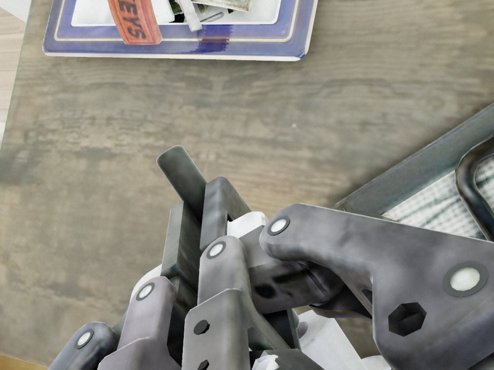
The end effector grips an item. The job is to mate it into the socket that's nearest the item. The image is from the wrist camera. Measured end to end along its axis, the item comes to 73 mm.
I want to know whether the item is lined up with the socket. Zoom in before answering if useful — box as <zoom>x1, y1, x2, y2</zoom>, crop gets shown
<zoom>230, 270, 330, 370</zoom>
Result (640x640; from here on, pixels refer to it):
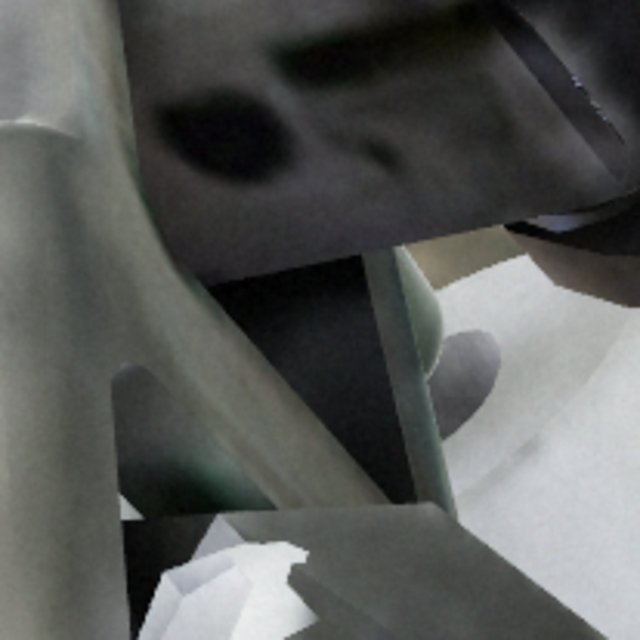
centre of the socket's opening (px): (410, 406)
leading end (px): (379, 387)
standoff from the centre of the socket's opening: 3 mm
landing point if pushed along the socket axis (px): (406, 428)
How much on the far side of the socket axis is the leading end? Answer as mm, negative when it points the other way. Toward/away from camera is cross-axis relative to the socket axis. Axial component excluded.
-2
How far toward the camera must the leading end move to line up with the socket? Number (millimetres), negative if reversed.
-2
